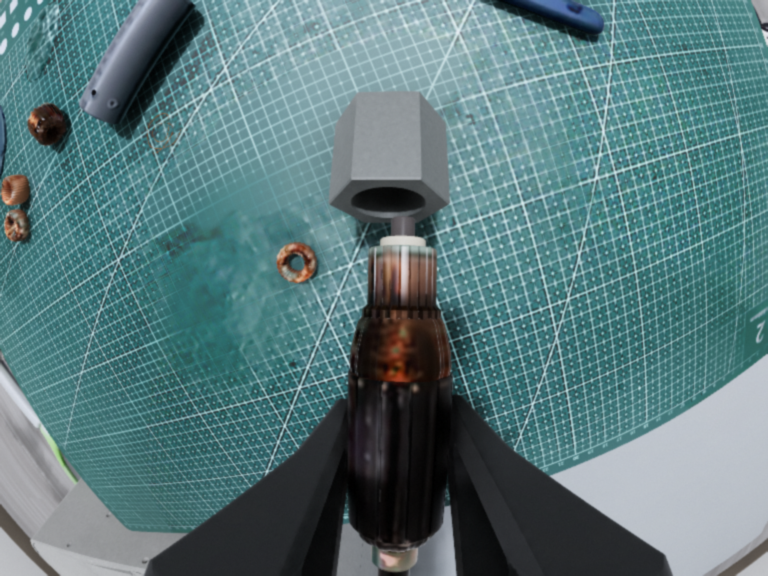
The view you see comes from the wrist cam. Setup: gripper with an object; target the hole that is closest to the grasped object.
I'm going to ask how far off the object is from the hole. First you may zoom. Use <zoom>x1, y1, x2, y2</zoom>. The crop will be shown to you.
<zoom>270, 120, 630, 480</zoom>
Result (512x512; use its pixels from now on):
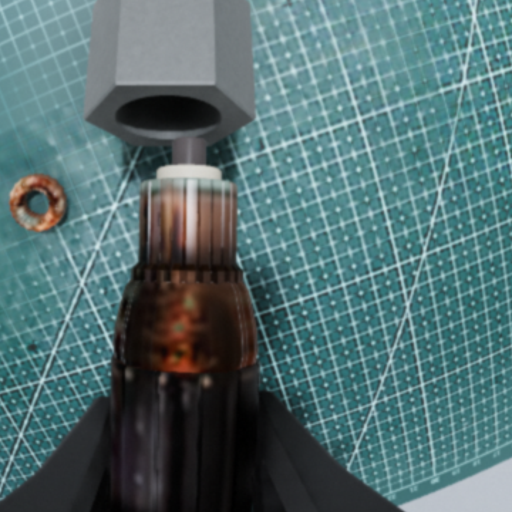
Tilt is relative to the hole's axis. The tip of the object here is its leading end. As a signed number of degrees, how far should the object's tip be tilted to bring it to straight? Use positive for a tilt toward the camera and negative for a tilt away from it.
-9°
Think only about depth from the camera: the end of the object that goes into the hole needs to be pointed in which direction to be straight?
Away from the camera
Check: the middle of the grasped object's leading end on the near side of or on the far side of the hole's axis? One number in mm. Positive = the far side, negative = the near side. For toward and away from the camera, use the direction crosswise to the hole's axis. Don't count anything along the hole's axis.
+4
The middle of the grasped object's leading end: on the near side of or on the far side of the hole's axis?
far side
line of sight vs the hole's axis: 66°
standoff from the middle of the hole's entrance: 2 mm
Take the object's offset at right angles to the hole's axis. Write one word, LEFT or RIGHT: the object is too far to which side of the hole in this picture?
RIGHT
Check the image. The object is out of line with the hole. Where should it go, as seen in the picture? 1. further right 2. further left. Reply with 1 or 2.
2
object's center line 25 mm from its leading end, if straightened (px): (187, 264)
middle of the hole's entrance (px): (168, 119)
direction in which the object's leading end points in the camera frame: [0.02, -1.00, 0.03]
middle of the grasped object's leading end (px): (189, 139)
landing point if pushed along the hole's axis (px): (189, 128)
